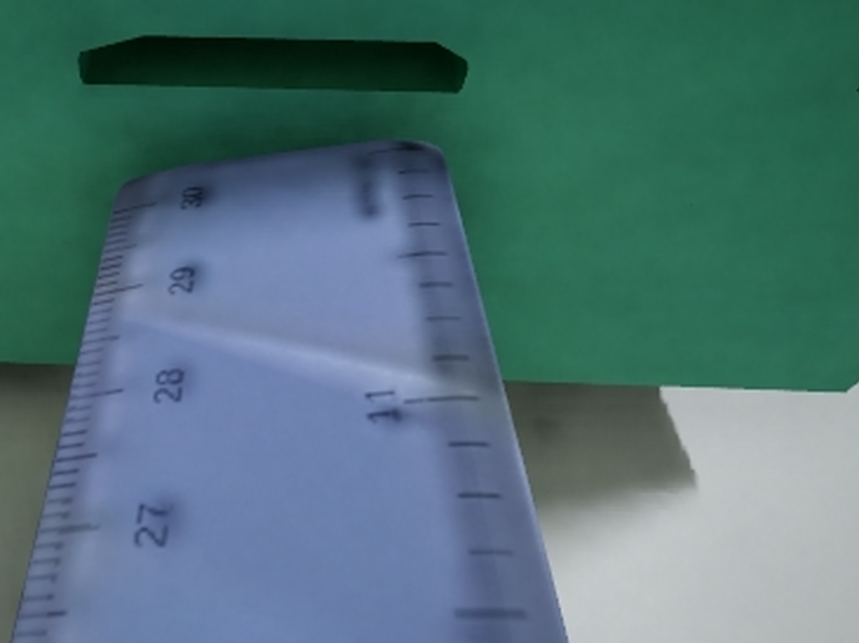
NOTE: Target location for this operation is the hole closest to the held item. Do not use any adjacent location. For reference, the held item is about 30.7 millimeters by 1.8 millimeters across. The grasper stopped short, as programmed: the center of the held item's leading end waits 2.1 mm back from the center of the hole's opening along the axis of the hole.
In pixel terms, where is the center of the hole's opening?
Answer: [271, 64]
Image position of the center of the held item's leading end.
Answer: [267, 157]
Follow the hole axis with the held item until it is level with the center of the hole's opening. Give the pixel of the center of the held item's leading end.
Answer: [267, 143]
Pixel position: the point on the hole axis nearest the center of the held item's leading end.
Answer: [271, 78]
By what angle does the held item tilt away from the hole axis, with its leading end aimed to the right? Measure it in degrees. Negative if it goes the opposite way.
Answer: 1
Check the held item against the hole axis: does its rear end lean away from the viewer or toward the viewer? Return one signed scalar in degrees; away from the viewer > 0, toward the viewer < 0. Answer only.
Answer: -4
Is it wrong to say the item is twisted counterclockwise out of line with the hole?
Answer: No
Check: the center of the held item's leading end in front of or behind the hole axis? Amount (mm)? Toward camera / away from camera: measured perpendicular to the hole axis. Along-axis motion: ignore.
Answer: 9.2 mm behind
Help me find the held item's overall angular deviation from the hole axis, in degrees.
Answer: 4
